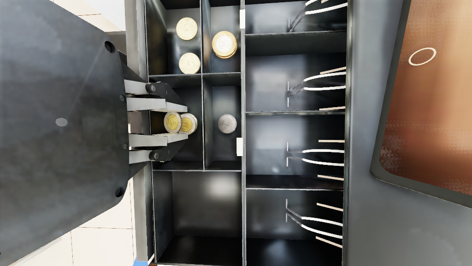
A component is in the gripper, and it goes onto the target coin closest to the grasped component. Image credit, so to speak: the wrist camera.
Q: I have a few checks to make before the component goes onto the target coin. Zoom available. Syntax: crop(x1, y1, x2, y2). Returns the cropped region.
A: crop(120, 60, 220, 160)
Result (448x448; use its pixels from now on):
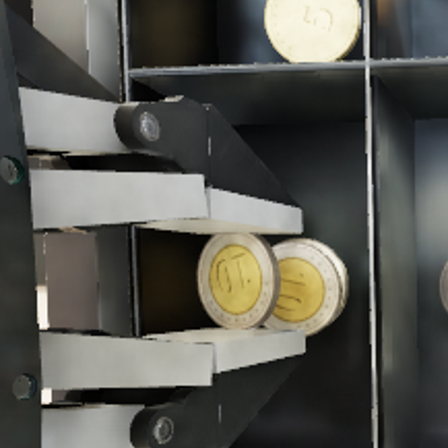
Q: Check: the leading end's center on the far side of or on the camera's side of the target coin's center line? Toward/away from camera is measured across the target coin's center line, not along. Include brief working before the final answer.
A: Leading end at (240, 279), target coin at (293, 290)
Gap along the axis ≈ 11.8 mm
Pushed straight on, it lands at (262, 280)
Its miss has a component of 31.0 px away from the camera
Scale that way ≈ 3.49 px/mm
Offset = 31.0 / 3.49 = 8.9 mm
So: Far side
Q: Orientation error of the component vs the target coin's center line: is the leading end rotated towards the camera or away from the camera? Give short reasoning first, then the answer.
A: If it were straight, the component would be seen about 28° from end-on
It's seen about 46° from end-on
Its back end leans 46 - 28 = 18° away from the camera, so its leading end points towards the camera
So: Towards
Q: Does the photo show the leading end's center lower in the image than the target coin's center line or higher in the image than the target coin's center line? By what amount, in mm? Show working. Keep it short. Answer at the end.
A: Leading end at (240, 279), target coin at (293, 290)
Gap along the axis ≈ 11.8 mm
Pushed straight on, it lands at (262, 280)
Its miss has a component of 8.0 px up in the image
Scale that way ≈ 3.6 px/mm
Offset = 8.0 / 3.6 = 2.2 mm
So: Higher, 2.2 mm
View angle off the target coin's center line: 23°
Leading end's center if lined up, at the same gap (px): (273, 289)
